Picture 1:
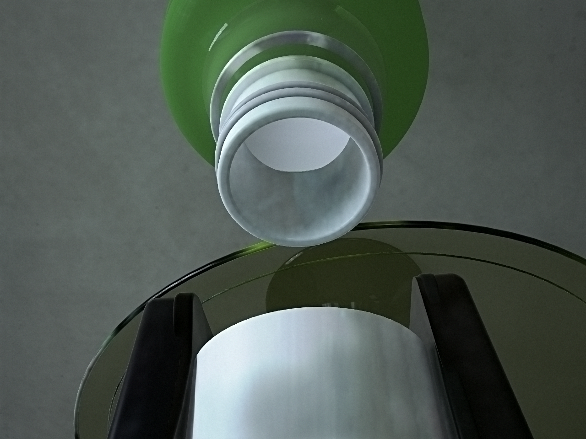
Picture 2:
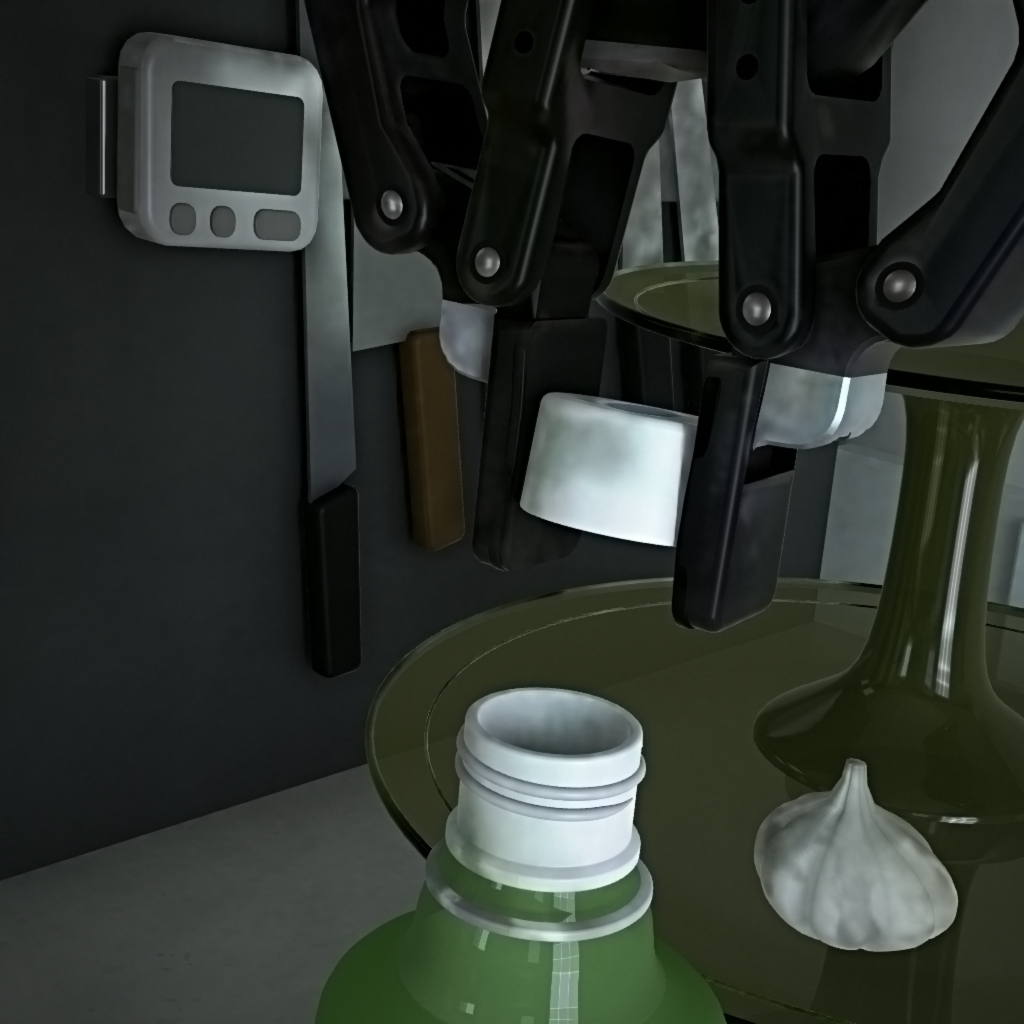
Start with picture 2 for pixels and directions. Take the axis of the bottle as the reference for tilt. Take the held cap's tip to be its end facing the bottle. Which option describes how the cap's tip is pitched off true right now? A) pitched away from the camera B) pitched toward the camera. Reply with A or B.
B

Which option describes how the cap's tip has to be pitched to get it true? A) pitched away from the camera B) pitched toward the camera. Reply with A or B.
A

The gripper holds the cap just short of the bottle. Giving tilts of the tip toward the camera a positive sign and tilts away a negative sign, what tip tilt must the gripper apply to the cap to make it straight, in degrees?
-9°

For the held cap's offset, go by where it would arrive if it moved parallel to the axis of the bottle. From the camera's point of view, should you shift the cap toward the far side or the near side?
The near side

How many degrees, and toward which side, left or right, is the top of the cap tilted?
5 degrees, right

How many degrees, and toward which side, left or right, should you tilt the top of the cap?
5 degrees, left

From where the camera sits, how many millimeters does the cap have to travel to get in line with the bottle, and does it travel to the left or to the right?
7 mm, to the left

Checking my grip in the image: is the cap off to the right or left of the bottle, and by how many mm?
Right, 7 mm
